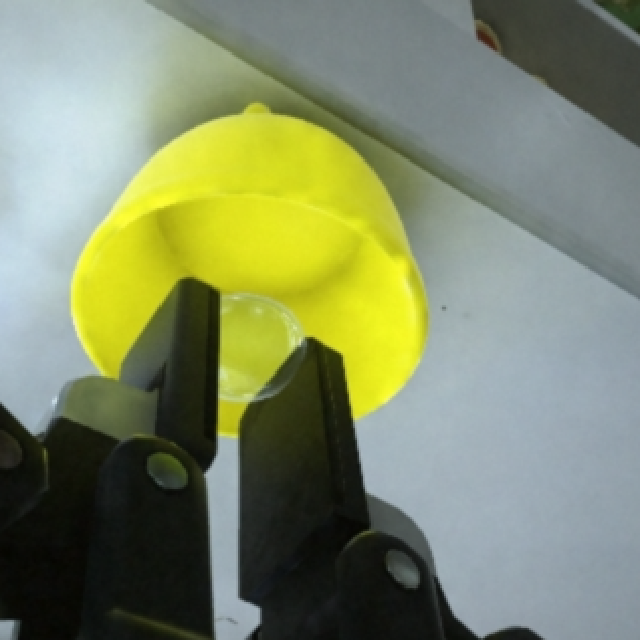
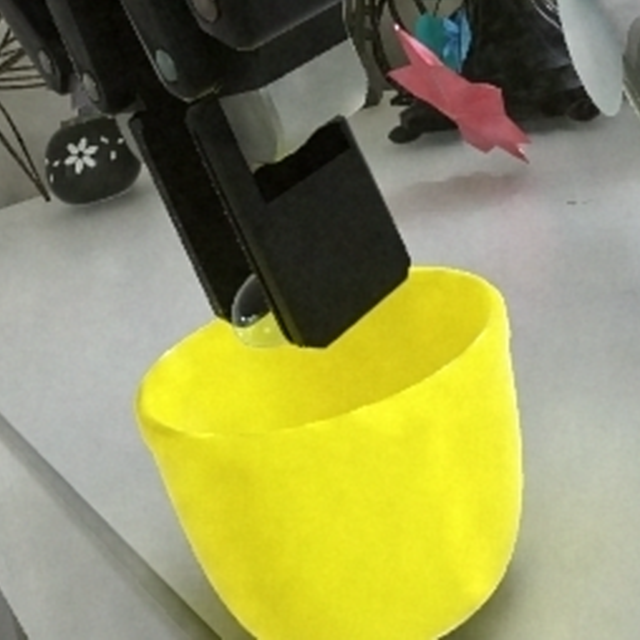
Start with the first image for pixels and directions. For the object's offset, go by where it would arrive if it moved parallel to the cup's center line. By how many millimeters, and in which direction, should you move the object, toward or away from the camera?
3.5 mm away from the camera
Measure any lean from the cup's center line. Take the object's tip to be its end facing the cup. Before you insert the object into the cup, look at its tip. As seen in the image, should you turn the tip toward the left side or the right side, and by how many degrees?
The right side, 5 degrees
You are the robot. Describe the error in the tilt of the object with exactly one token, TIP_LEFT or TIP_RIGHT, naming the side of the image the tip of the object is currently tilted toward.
TIP_LEFT
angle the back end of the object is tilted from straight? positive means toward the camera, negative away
+10°
